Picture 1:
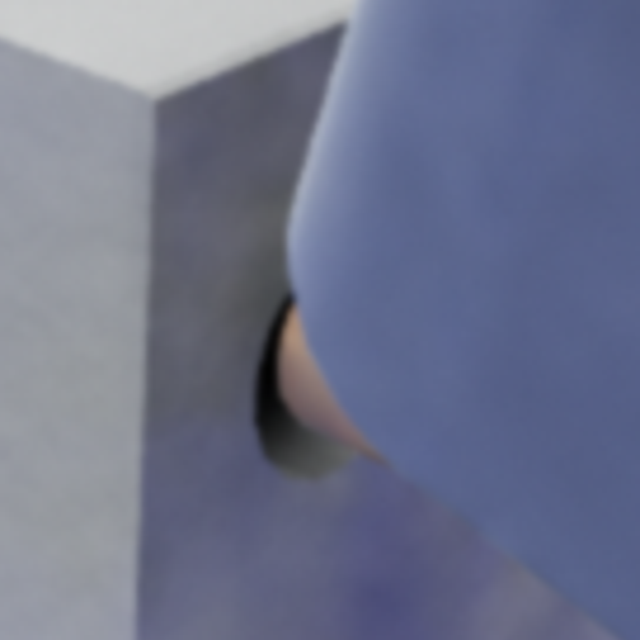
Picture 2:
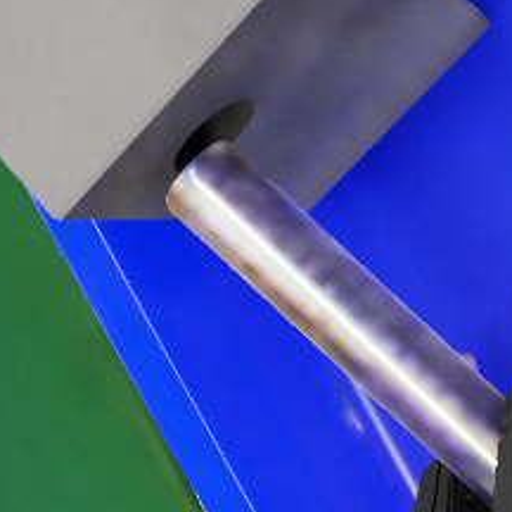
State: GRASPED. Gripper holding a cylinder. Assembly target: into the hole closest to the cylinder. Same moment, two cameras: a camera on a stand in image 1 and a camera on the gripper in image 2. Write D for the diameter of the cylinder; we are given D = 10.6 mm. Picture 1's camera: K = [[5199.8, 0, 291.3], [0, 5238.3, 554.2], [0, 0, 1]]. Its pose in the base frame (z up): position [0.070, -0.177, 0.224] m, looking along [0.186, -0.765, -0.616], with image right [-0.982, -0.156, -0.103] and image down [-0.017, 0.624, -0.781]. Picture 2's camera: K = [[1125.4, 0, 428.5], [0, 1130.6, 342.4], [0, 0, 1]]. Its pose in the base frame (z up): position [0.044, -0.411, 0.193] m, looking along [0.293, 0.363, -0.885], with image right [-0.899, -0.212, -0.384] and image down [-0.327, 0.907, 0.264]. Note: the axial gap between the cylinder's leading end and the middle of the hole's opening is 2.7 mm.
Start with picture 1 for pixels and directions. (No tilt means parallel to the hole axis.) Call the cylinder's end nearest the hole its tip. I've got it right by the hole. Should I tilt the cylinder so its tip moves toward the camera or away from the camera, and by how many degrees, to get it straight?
Tip away from the camera, 7°
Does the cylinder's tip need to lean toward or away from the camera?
It needs to lean away from the camera.
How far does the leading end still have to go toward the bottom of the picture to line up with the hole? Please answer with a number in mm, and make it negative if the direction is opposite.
1.8
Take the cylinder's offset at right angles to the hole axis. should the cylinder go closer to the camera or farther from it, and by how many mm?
farther from the camera, 5.3 mm
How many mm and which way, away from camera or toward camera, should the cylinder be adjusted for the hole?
5.3 mm away from the camera.
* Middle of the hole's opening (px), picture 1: (338, 356)
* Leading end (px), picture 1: (340, 316)
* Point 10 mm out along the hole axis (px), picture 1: (500, 422)
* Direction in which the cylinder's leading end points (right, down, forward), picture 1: [-0.80, -0.40, 0.44]
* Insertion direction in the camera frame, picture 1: [-0.77, -0.33, 0.55]
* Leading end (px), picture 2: (195, 172)
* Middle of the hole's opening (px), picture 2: (214, 136)
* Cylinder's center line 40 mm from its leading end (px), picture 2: (442, 400)
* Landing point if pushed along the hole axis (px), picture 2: (180, 155)
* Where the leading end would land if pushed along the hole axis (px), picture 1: (296, 298)
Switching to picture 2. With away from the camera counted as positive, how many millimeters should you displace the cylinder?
3.1 mm
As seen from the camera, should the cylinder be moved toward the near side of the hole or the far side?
far
